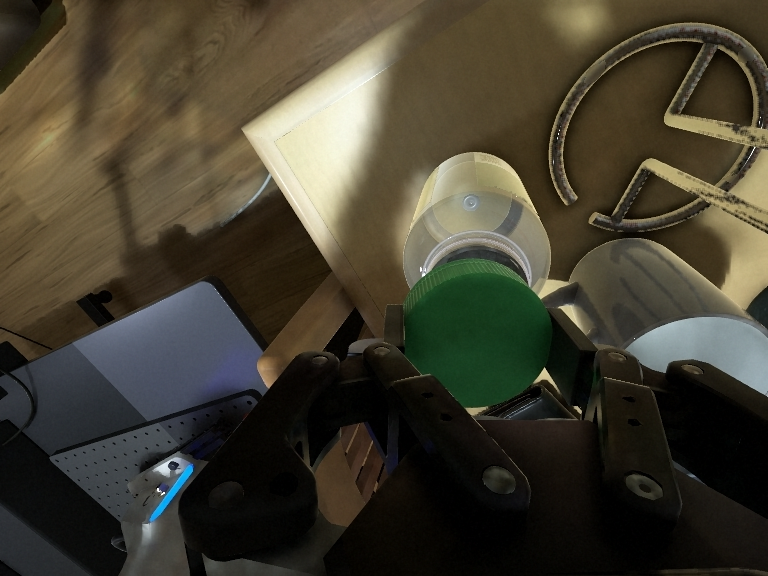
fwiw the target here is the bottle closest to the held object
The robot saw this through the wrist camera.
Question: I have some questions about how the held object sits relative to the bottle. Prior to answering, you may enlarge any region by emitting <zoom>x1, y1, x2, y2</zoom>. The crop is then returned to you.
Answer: <zoom>400, 170, 640, 410</zoom>
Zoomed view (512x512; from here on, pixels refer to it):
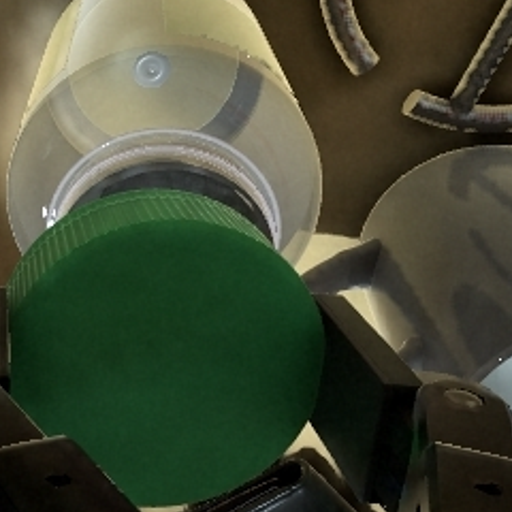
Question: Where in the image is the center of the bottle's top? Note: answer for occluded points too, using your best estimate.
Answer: (161, 261)
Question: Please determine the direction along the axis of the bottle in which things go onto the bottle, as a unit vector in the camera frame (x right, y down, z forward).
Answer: [0.17, -0.47, 0.86]
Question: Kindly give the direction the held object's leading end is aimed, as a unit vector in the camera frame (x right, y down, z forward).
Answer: [0.02, -0.35, 0.94]
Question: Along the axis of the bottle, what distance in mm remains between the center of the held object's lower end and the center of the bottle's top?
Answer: 25.6 mm
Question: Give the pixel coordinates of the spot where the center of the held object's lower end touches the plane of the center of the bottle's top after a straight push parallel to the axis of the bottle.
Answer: (143, 267)
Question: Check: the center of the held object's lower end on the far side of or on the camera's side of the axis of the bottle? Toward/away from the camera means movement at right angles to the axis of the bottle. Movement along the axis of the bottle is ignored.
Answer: Far side
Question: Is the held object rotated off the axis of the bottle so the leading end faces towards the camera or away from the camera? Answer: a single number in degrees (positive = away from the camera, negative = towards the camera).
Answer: 7.5
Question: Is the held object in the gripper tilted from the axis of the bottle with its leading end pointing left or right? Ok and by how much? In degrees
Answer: Left, 9.6 deg
